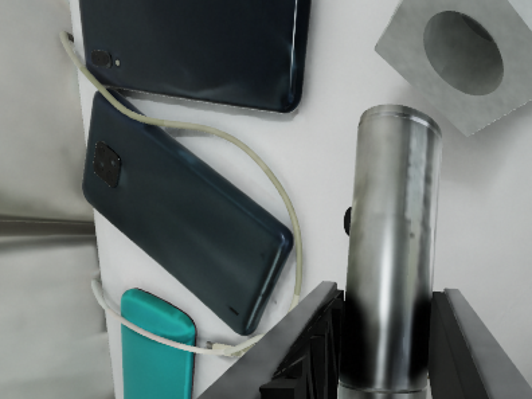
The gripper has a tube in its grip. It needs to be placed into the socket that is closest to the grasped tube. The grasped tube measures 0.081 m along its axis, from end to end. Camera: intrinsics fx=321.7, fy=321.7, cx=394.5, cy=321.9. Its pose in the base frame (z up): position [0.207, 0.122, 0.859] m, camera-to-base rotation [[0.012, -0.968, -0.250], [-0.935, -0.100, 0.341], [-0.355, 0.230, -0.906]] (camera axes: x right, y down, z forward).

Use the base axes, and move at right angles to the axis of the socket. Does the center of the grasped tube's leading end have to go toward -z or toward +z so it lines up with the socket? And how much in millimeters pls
2.0 mm -z
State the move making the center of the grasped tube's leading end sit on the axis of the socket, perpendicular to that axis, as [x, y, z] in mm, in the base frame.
[-2.7, -4.7, -2.0]
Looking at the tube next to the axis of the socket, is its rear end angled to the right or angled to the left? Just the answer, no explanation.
Right
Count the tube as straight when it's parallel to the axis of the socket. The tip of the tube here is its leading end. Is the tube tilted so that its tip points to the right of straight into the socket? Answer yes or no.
no
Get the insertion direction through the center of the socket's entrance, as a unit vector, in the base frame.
[0.86, -0.33, -0.38]
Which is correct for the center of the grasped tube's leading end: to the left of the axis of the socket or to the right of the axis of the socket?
Left
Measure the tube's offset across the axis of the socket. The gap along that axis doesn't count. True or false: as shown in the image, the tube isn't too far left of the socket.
False
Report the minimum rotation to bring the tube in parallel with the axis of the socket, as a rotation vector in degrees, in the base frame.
[-6, 8, -19]
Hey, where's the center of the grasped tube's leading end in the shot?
(401, 130)
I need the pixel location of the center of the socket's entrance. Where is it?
(463, 58)
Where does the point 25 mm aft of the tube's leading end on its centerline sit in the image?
(393, 223)
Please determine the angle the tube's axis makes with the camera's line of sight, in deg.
58
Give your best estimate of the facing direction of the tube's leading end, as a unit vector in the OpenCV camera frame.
[0.09, -1.00, 0.01]
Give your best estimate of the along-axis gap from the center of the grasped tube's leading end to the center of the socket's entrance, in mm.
25.8
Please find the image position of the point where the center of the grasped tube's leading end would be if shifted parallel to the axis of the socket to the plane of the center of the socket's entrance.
(444, 46)
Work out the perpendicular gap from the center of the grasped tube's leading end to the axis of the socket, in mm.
5.8
